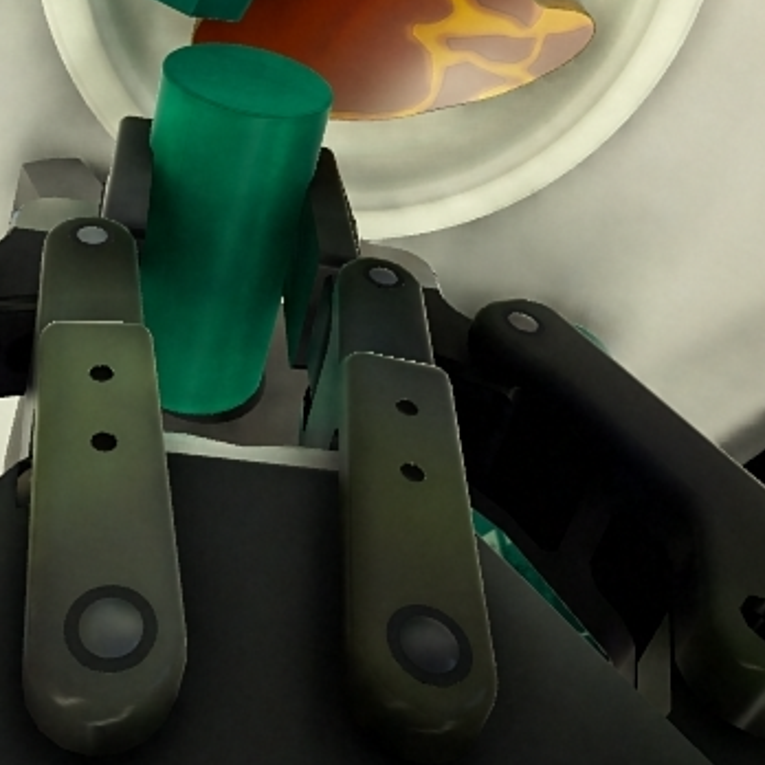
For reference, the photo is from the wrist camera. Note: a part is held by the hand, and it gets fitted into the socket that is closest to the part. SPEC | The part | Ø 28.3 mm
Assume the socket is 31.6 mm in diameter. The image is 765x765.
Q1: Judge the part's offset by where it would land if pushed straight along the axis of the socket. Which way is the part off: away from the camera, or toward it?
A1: toward
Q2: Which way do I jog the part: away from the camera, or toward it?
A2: away
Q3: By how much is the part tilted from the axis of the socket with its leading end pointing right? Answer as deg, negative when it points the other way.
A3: 6
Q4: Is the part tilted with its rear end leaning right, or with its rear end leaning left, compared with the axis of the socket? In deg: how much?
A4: left, 6°
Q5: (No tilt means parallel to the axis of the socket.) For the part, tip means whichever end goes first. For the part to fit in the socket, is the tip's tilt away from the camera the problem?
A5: No
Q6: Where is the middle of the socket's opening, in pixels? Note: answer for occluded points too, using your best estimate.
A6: (194, 364)
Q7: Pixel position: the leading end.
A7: (188, 361)
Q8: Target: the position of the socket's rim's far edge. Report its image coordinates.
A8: (210, 317)
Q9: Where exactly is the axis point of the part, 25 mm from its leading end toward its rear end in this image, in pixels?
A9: (211, 252)
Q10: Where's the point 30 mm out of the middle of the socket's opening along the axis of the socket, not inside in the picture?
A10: (233, 256)
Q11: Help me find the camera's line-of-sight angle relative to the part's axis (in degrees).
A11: 50°
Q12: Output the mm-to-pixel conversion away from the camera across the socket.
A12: 3.3
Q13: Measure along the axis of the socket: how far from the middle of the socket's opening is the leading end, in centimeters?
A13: 1.6 cm
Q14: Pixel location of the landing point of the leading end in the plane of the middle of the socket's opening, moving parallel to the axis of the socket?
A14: (167, 419)
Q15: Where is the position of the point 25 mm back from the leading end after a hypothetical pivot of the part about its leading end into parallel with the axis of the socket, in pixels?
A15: (223, 260)
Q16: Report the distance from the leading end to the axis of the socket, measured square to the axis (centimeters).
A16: 1.7 cm
